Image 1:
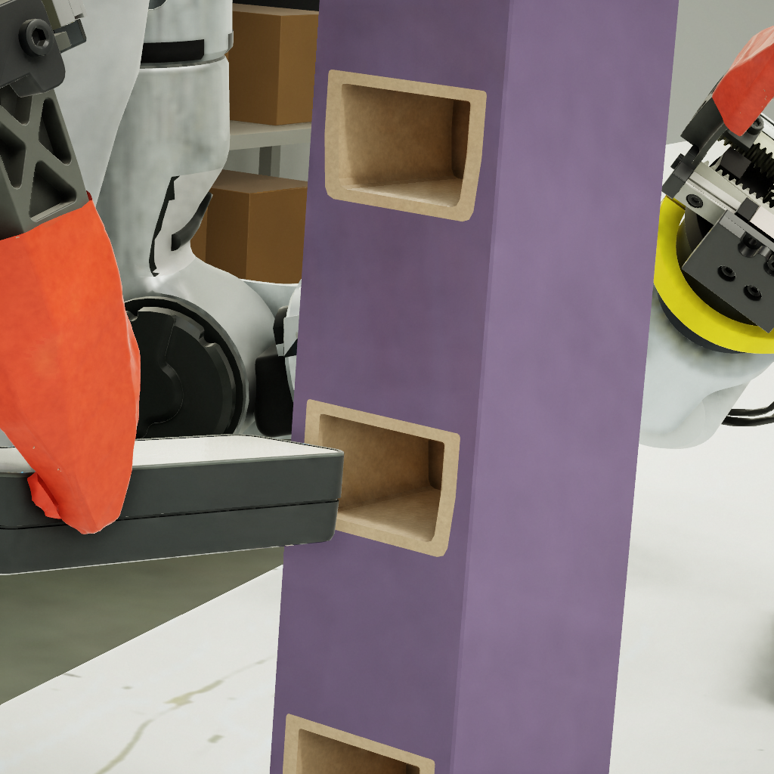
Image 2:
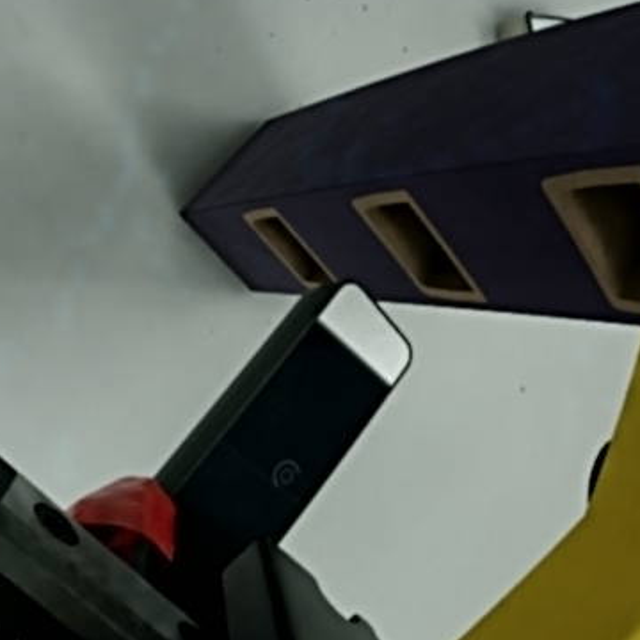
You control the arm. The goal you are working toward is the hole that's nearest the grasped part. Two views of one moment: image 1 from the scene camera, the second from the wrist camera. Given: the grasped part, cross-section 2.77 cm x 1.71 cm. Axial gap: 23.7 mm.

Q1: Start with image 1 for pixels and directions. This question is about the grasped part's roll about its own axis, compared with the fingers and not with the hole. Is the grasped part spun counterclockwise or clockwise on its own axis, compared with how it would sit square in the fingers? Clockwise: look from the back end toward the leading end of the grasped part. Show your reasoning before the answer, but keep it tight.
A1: Across its leading end, its midline runs from (292, 529) to (299, 442)
Square in the fingers, that would run from (298, 530) to (293, 441)
So it's rolled about 10° clockwise
Answer: Clockwise

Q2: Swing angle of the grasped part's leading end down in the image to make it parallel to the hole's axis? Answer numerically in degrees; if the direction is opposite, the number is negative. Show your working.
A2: Leading end at (296, 485)
50 mm back along its center line: (109, 500)
If it were straight, that would be at (112, 526)
The difference has a component of 26.6 px up in the image
At about 5.73 px/mm, that's 26.6 / 5.73 = 4.6 mm
Its back end leans asin(4.6 / 50) = 5° that way, so its leading end points down in the image
Answer: -5

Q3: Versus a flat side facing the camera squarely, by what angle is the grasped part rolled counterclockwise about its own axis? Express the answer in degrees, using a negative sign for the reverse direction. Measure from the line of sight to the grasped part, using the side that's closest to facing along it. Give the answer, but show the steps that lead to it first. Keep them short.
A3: Across its leading end, its midline runs from (292, 529) to (299, 442)
Square to the camera, that would run from (299, 530) to (292, 441)
So it's rolled about 11° clockwise
Answer: -11

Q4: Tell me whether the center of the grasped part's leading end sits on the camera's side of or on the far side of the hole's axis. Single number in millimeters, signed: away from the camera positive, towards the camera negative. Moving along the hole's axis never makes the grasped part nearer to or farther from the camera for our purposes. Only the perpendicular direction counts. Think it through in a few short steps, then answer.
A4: Image 1: leading end at (296, 485), hole at (377, 478)
Image 2: leading end at (365, 314), hole at (417, 248)
Let g be the gap along the axis, d the offset away from image 1's camera, and s the offset downward in image 1
s ≈ -2.0 mm
In image 1 it looks 15.3 mm out along the axis: 0.63 g + 0.77 d = 15.3
In image 2 it looks 20.1 mm out along the axis: 0.89 g - 0.06 d + 0.45 s = 20.1
Solving: g = 23.6 mm, d = 0.5 mm
Answer: 0.5

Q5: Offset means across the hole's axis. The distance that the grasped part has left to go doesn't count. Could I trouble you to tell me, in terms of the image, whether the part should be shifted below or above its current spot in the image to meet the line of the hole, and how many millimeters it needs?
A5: Below, 2.0 mm

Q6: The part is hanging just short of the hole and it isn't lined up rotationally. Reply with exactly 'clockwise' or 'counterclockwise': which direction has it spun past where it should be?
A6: counterclockwise

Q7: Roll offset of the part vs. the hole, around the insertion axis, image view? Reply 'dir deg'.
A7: ccw 4
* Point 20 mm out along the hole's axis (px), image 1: (312, 493)
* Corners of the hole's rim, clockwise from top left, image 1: (320, 413), (444, 442), (437, 545), (313, 512)
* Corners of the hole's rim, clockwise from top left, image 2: (359, 206), (407, 201), (475, 292), (424, 289)
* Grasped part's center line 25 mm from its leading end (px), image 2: (306, 392)
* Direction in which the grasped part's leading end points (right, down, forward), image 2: [0.62, -0.73, 0.28]
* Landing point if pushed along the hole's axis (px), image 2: (418, 245)
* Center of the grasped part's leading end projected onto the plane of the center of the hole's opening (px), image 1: (373, 468)
